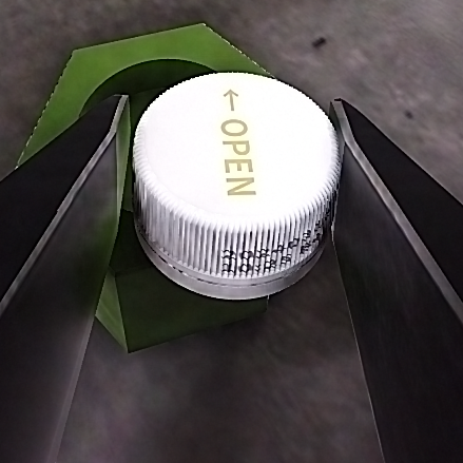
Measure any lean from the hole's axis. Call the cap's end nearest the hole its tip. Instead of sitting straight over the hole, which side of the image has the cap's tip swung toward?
Left
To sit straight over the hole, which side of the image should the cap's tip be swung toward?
Right
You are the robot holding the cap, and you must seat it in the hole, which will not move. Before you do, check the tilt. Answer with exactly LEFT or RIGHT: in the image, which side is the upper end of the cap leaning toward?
RIGHT
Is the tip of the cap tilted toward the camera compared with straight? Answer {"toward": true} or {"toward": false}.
{"toward": true}
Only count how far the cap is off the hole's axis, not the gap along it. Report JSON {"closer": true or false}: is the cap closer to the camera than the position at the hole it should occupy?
{"closer": true}
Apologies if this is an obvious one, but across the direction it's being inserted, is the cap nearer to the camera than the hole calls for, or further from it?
nearer
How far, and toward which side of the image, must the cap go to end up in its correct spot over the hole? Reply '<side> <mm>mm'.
left 10.7mm
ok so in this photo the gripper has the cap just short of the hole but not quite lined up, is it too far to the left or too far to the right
too far to the right
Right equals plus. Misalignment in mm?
10.7 mm
